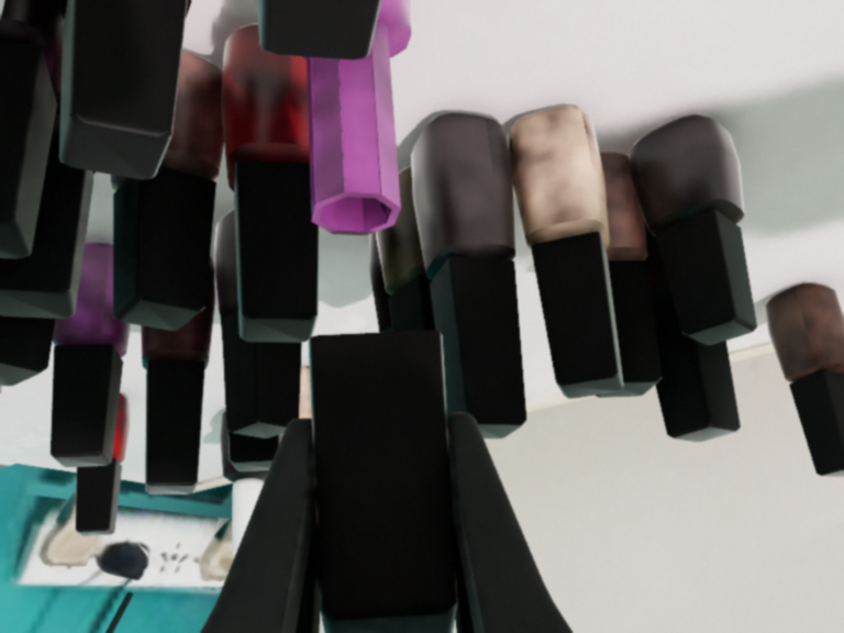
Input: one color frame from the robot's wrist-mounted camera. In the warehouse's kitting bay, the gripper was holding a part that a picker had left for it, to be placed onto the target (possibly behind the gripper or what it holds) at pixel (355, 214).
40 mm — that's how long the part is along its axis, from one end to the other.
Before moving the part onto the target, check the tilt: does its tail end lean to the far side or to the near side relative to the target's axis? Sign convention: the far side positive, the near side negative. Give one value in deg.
-15
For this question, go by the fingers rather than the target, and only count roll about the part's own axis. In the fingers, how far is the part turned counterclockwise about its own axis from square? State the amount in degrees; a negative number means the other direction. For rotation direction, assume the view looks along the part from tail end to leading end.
-1
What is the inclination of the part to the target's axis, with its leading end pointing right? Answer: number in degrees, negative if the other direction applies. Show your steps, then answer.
Leading end at x=376, y=370
30 mm back along its center line: x=386, y=558
If it were straight, that would be at x=388, y=571
The difference has a component of 1.5 px left
At about 7.32 px/mm, that's 1.5 / 7.32 = 0.2 mm
Its tail end leans asin(0.2 / 30) = 0° that way
Final answer: 0
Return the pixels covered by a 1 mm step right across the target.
6.0
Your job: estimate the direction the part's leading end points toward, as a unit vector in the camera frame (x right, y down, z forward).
[-0.08, -0.80, 0.60]
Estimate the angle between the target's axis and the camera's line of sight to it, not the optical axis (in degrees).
61°
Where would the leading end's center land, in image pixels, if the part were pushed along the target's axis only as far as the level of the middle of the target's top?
x=367, y=213
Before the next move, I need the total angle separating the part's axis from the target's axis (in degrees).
15°
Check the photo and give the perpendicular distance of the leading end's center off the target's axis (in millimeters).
2.1 mm
